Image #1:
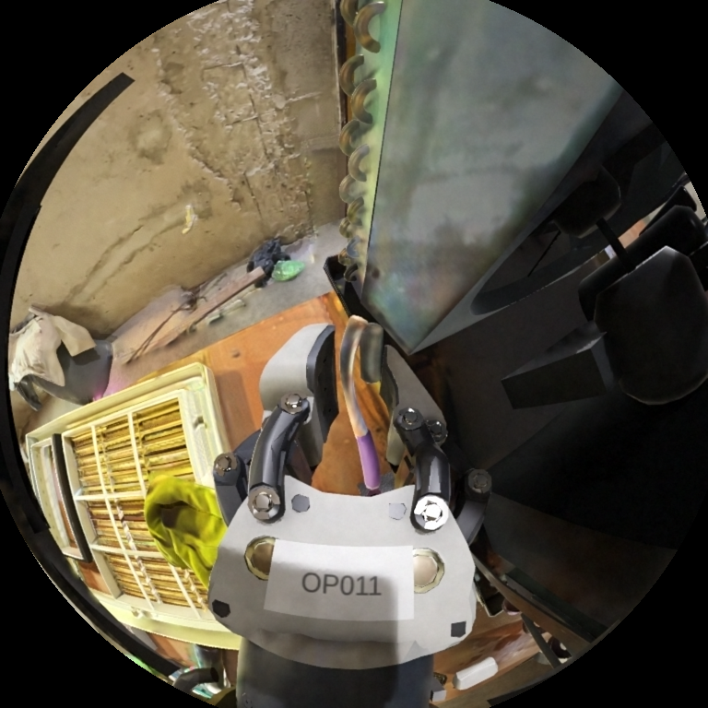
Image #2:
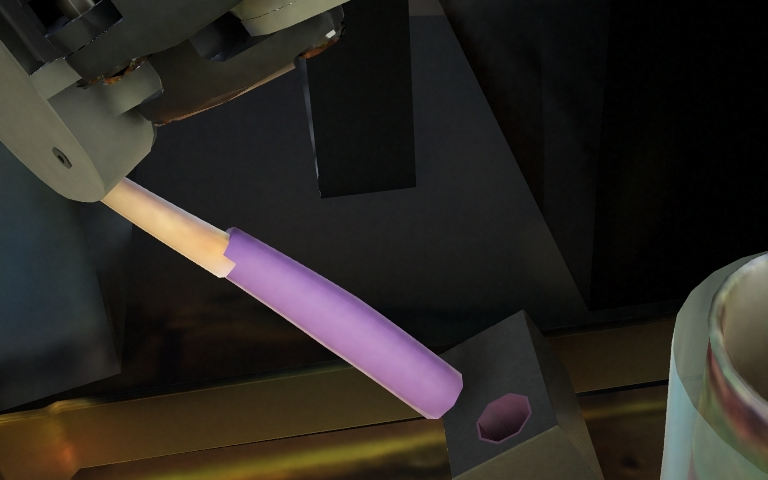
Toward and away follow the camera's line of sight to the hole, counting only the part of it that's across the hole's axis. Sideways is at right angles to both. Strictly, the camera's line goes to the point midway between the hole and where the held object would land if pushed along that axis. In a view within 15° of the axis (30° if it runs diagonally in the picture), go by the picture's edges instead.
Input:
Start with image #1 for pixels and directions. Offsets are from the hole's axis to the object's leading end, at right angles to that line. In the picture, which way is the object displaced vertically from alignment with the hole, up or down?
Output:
Up

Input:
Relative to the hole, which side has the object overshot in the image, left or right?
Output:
Left

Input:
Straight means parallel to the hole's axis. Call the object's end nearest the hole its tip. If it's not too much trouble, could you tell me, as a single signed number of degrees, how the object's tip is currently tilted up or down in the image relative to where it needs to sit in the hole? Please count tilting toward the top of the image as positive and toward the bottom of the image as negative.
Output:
-15°
